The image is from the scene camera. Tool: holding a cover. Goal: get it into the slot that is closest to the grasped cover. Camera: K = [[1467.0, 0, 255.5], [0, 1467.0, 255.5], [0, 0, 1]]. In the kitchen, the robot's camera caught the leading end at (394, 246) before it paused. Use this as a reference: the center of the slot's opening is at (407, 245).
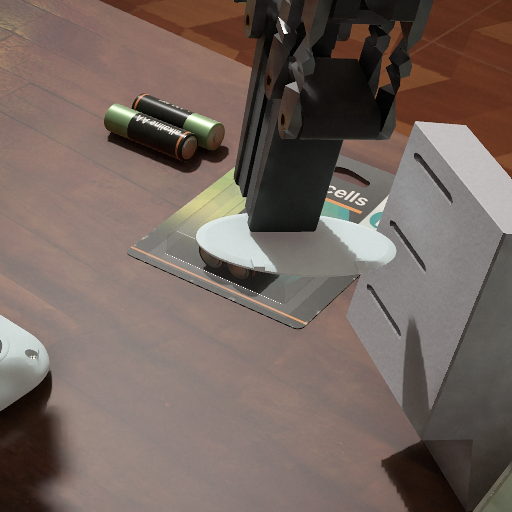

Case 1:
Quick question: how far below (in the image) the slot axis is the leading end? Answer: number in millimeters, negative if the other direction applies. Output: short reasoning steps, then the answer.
Leading end at (394, 246), slot at (407, 245)
Gap along the axis ≈ 6.2 mm
Pushed straight in, it lands at (410, 247)
Its miss has a component of 1.6 px toward the bottom of the picture
Scale that way ≈ 2.94 px/mm
Offset = 1.6 / 2.94 = 0.5 mm
Answer: 0.5
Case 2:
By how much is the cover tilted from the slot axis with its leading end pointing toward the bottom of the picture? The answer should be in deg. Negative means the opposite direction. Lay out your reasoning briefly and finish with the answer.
Leading end at (394, 246)
50 mm back along its center line: (252, 241)
If it were straight, that would be at (259, 241)
The difference has a component of 1.0 px toward the bottom of the picture
At about 3.06 px/mm, that's 1.0 / 3.06 = 0.3 mm
Its tail end leans asin(0.3 / 50) = 0° that way
Answer: 0
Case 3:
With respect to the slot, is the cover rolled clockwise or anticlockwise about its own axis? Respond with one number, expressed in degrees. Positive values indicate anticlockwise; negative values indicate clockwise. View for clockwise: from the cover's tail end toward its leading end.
1
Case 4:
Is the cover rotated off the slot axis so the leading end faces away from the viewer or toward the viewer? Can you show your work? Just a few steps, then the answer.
Leading end at (394, 246)
50 mm back along its center line: (252, 241)
If it were straight, that would be at (259, 241)
The difference has a component of 9.2 px away from the viewer
At about 1.24 px/mm, that's 9.2 / 1.24 = 7.4 mm
Its tail end leans asin(7.4 / 50) = 9° that way, so its leading end points toward the viewer
Answer: toward
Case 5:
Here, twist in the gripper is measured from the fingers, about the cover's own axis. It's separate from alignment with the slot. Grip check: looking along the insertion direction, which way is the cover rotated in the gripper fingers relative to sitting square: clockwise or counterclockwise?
Counterclockwise
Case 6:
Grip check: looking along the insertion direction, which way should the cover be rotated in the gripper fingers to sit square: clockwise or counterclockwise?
Clockwise
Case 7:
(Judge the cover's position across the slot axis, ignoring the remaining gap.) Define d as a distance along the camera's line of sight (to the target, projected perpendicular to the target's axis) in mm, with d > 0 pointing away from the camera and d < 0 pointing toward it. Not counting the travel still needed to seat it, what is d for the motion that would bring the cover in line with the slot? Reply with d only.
2.0
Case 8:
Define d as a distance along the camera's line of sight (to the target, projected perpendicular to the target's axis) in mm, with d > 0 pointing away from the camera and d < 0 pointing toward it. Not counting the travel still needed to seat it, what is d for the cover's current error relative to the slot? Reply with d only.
-2.0
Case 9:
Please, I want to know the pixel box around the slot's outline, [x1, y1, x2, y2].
[390, 220, 425, 272]
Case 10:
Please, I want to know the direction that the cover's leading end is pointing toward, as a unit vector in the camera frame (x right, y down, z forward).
[0.96, 0.03, 0.26]
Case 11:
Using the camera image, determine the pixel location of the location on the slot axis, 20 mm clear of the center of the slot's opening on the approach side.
(355, 243)
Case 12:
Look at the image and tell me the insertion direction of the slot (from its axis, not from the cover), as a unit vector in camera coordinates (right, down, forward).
[0.91, 0.03, 0.40]
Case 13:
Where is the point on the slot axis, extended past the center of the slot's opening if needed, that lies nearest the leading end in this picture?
(392, 244)
